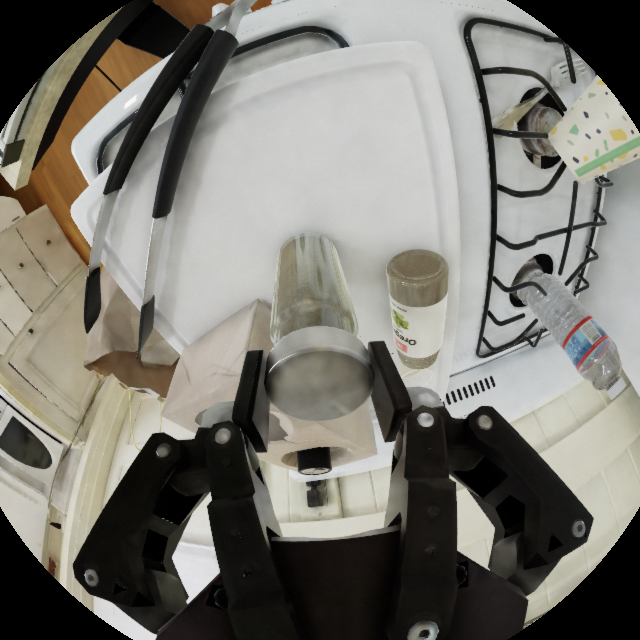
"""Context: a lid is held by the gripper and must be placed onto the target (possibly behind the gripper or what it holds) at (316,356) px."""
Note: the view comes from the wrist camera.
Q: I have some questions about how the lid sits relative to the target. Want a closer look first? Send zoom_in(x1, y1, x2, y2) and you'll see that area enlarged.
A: zoom_in(250, 300, 420, 470)
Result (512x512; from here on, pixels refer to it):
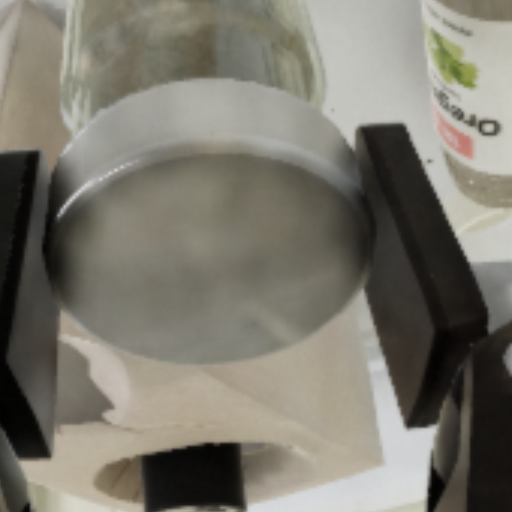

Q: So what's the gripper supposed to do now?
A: Swing the lid's rear end 9° away from the camera, pivoting on its leading end. Then push it straight on.

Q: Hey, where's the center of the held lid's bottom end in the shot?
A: (205, 206)

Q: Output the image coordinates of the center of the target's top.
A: (200, 171)

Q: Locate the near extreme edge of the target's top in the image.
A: (191, 75)

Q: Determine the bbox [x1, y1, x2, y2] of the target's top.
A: [69, 76, 329, 245]

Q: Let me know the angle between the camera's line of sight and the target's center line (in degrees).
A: 50°

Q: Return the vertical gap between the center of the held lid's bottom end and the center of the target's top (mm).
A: 7 mm

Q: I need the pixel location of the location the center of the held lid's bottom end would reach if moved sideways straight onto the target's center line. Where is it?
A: (204, 206)

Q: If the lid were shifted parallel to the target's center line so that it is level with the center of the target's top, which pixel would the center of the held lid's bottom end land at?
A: (202, 171)
